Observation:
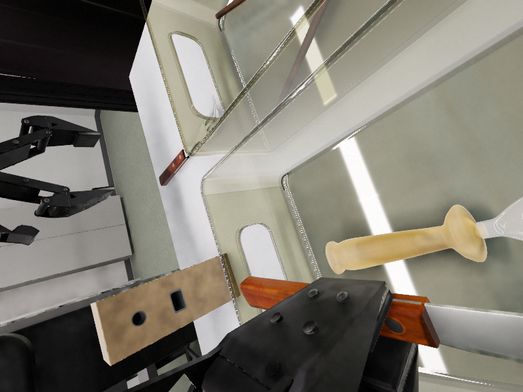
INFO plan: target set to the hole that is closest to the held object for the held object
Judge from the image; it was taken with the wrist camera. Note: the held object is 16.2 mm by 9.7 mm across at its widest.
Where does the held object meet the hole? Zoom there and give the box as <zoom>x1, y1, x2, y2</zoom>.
<zoom>130, 210, 300, 380</zoom>
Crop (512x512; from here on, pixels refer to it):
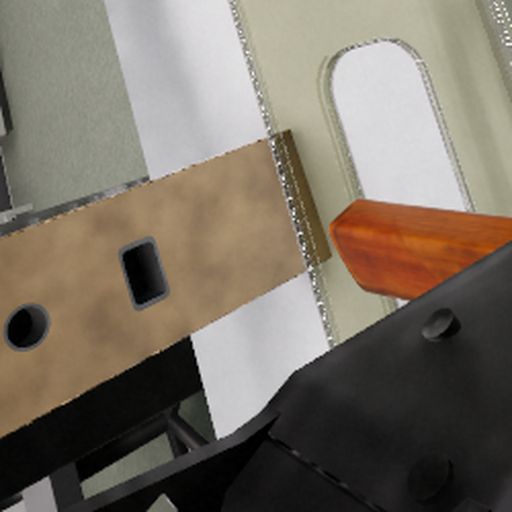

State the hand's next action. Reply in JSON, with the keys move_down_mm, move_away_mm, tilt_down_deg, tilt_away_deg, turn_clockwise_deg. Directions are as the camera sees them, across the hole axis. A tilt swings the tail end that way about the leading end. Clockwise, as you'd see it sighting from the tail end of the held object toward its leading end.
{"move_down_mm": 0.8, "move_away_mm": 2.0, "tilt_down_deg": -9, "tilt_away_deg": 2, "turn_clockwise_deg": 16}
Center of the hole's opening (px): (144, 272)
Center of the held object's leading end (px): (358, 243)
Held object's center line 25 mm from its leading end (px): (437, 257)
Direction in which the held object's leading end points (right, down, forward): [-0.59, 0.21, 0.78]
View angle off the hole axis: 20 degrees
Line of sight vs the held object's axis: 34 degrees
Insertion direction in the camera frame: [-0.60, 0.35, 0.72]
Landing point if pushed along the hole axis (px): (138, 270)
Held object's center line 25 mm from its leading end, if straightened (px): (439, 233)
